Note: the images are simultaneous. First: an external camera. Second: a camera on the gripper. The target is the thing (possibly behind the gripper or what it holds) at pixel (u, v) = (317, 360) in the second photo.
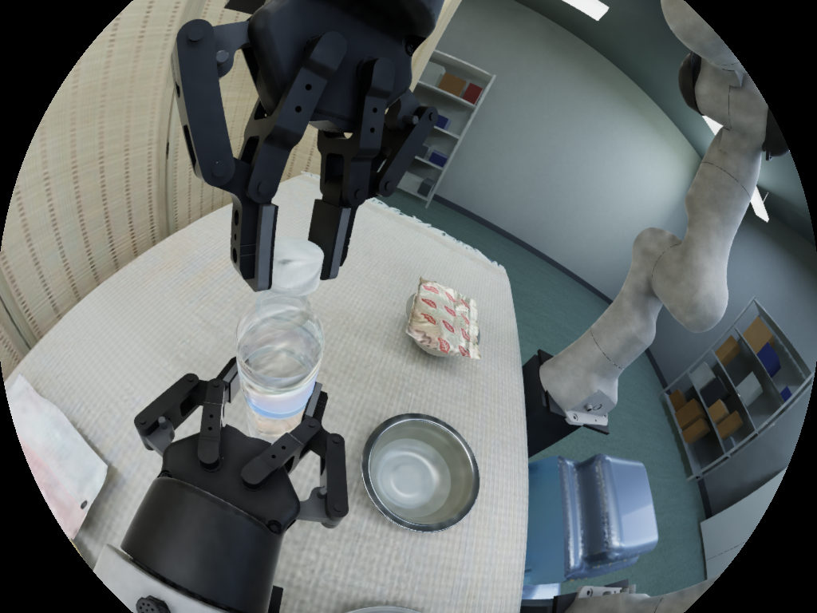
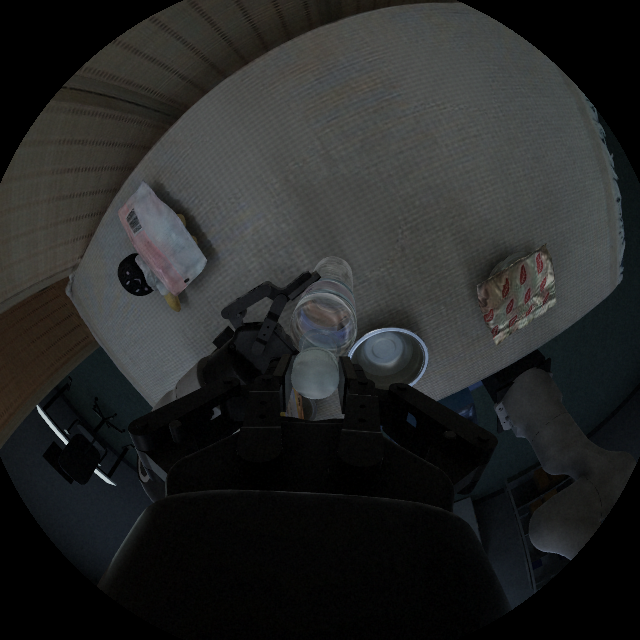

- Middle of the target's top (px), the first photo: x=286, y=283
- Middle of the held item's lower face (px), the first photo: x=288, y=278
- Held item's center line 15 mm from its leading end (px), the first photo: x=292, y=250
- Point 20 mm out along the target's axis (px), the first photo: x=292, y=251
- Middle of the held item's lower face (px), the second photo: x=315, y=367
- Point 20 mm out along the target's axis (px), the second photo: x=313, y=380
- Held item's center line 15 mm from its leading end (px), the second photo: x=314, y=379
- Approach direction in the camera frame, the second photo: [0.10, -0.45, 0.89]
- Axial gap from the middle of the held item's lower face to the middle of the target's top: 5 mm
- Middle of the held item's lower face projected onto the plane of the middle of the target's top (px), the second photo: x=316, y=363
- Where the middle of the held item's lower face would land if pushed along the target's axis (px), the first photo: x=287, y=286

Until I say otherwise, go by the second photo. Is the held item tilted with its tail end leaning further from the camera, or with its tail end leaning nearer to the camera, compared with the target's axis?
Nearer

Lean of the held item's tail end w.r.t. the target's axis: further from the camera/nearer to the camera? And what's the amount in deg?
Nearer, 10°

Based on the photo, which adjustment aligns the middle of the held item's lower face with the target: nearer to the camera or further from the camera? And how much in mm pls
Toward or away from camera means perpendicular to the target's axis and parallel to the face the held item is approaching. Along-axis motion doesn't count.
Nearer, 2 mm

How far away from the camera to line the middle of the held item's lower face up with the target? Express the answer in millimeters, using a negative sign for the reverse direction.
-2

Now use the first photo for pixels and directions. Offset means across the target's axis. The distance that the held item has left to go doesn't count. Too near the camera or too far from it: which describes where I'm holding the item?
Too near the camera.

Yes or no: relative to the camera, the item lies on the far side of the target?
No

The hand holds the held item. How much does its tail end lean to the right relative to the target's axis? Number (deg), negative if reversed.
-2
